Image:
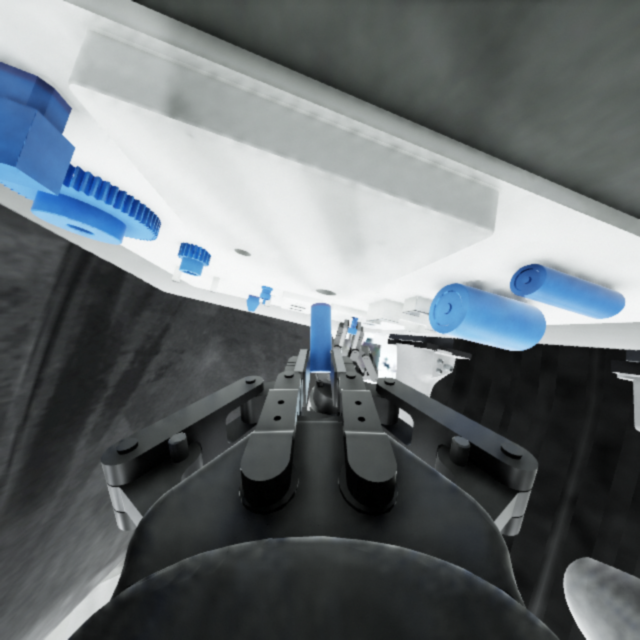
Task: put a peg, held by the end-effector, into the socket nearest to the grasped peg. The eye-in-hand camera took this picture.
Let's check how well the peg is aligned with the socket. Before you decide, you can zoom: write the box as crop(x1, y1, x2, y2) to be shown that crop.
crop(260, 260, 370, 370)
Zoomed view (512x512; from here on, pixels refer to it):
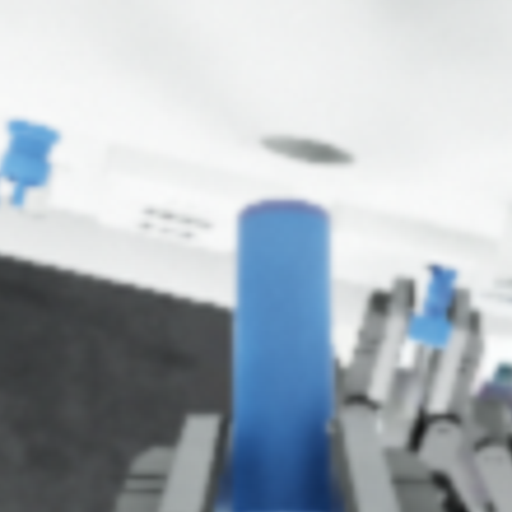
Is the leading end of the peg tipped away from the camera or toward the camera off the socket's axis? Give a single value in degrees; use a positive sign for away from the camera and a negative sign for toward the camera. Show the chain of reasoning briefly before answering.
If it were straight, the peg would be seen about 81° from end-on
It's seen about 69° from end-on
Its tail end leans 81 - 69 = 12° toward the camera, so its leading end points away from the camera
Answer: 12
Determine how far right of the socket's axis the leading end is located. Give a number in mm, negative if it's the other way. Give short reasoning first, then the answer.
Leading end at [283, 215], socket at [308, 152]
Gap along the axis ≈ 12.1 mm
Pushed straight in, it lands at [297, 145]
Its miss has a component of 11.4 px left
Scale that way ≈ 5.86 px/mm
Offset = 11.4 / 5.86 = 1.9 mm
Answer: -1.9
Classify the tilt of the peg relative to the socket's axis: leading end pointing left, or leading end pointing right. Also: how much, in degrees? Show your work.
Leading end at [283, 215]
30 mm back along its center line: [282, 391]
If it were straight, that would be at [247, 391]
The difference has a component of 34.7 px right
At about 6.17 px/mm, that's 34.7 / 6.17 = 5.6 mm
Its tail end leans asin(5.6 / 30) = 11° that way, so its leading end points left
Answer: Left, 11°
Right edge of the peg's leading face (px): [330, 216]
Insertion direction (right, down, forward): [0.20, -0.97, 0.10]
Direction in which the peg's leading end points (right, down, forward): [0.00, -0.95, 0.30]
